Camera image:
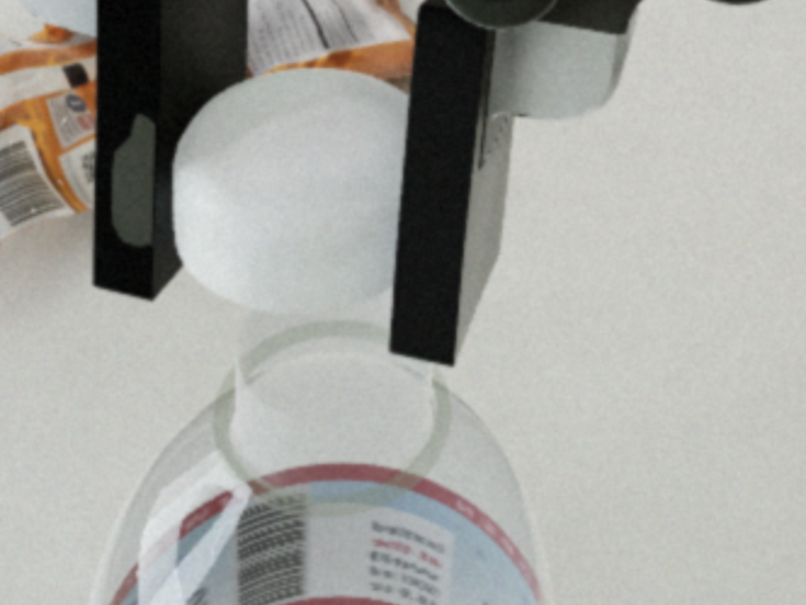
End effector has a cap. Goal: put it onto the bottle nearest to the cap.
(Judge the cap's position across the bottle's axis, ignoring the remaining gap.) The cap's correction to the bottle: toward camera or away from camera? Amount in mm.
Toward camera, 2.7 mm.

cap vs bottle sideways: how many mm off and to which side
3.6 mm, left
